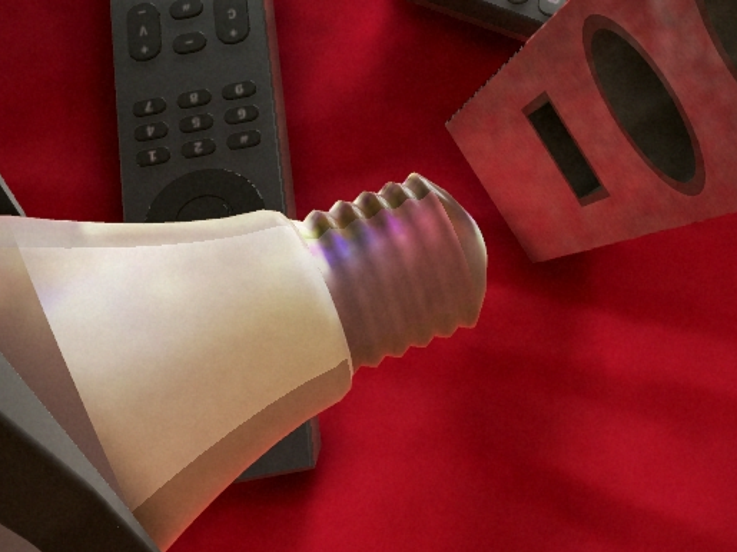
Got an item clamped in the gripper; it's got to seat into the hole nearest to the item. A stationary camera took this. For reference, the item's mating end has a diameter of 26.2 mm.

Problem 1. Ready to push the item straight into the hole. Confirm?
Not yet. Tilt the item's rear end 11° toward the bottom of the picture and 5° to the far side, pivoting on its leading end. Shift the item 3 mm toward the top of the picture and 4 mm to the near side. Then guide it straight in.
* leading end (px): (476, 238)
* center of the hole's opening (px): (642, 107)
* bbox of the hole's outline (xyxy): [591, 28, 695, 183]
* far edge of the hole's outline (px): (620, 122)
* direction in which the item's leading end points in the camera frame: [0.89, -0.38, 0.24]
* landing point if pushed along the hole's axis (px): (646, 127)
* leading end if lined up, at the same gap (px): (469, 219)
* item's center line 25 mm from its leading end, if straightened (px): (345, 323)
